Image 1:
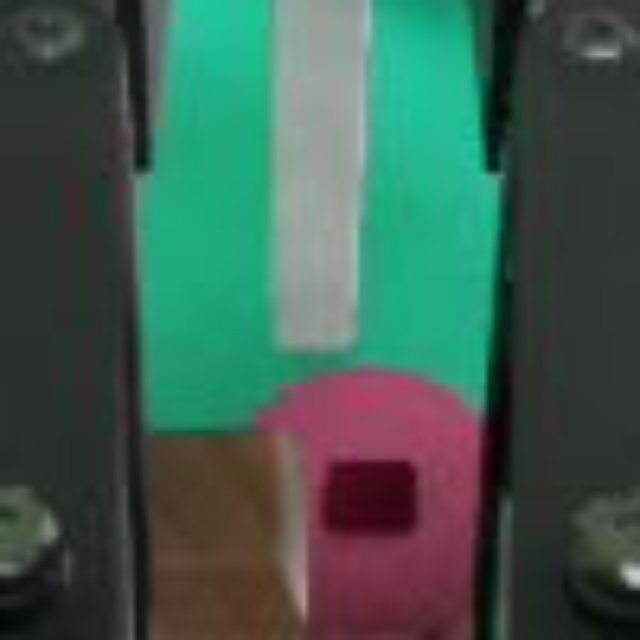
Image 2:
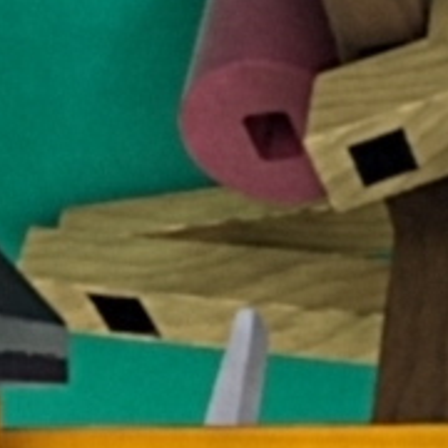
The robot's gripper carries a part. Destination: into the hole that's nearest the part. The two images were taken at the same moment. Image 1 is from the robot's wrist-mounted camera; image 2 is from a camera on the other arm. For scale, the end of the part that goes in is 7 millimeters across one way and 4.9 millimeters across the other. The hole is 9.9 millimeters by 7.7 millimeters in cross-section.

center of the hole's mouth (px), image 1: (368, 497)
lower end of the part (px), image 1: (312, 336)
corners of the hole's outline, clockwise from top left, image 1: (318, 460), (416, 460), (420, 534), (319, 535)
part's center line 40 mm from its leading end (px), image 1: (316, 77)
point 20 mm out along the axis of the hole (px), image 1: (375, 411)
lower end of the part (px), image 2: (254, 321)
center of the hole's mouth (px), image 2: (273, 136)
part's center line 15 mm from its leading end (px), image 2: (237, 397)
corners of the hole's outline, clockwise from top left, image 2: (239, 116), (286, 109), (307, 156), (261, 162)
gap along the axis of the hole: 34.6 mm
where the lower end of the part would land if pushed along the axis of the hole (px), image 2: (284, 165)
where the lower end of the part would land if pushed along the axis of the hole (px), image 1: (307, 494)
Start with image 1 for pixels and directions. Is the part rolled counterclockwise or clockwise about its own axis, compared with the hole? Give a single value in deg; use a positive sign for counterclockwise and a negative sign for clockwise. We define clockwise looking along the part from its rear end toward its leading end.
0
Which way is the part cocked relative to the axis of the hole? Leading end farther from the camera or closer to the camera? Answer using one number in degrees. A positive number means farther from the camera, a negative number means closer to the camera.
-2
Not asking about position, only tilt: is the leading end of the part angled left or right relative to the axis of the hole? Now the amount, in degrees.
right, 1°
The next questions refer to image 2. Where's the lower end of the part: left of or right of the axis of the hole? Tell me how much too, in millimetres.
right, 2.5 mm
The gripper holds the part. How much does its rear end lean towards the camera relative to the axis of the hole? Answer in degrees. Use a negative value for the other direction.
-1
